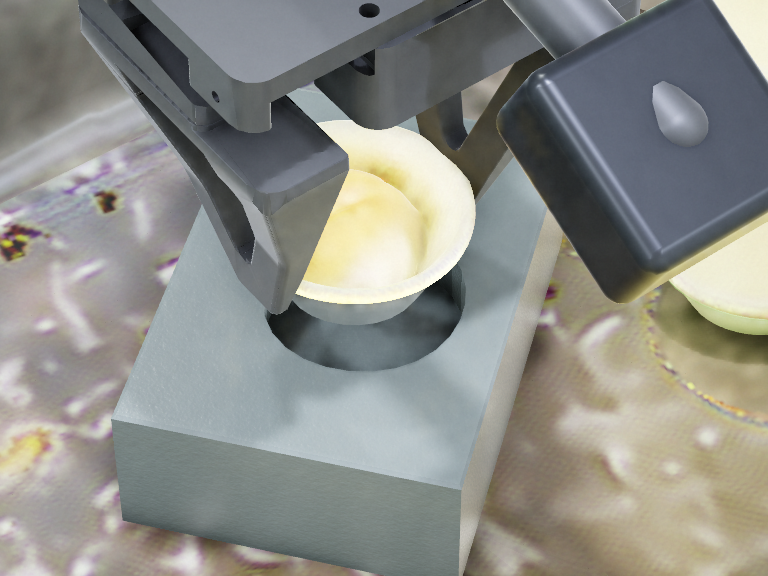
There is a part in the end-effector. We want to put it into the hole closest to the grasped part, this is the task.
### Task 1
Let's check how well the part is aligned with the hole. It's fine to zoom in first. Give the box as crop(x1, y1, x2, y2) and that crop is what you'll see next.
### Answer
crop(130, 60, 570, 500)
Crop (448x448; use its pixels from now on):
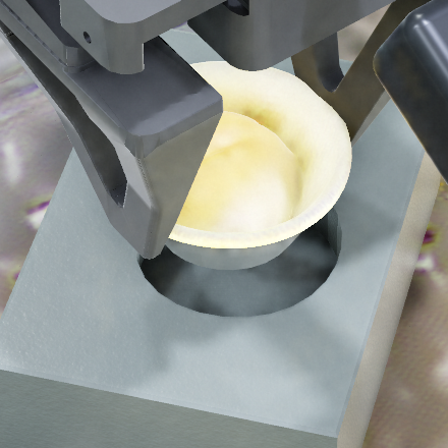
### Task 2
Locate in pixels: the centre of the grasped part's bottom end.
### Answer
[227, 216]
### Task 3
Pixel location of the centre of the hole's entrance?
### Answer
[237, 237]
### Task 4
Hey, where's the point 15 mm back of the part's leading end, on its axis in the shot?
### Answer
[228, 170]
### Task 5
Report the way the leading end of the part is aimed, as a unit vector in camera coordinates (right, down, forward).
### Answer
[-0.02, 0.66, 0.75]
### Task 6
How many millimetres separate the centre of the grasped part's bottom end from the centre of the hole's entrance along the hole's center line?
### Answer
2.3 mm
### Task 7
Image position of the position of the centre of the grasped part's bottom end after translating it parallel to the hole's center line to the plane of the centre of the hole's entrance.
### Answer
[227, 223]
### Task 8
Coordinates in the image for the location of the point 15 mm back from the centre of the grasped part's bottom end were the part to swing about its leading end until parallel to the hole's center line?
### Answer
[226, 170]
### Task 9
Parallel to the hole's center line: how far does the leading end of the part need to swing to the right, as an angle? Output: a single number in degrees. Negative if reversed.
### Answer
0.9
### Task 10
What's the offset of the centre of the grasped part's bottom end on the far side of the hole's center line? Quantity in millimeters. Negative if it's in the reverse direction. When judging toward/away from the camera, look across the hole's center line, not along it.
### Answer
4.2
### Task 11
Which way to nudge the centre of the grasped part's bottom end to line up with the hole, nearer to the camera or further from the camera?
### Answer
Nearer
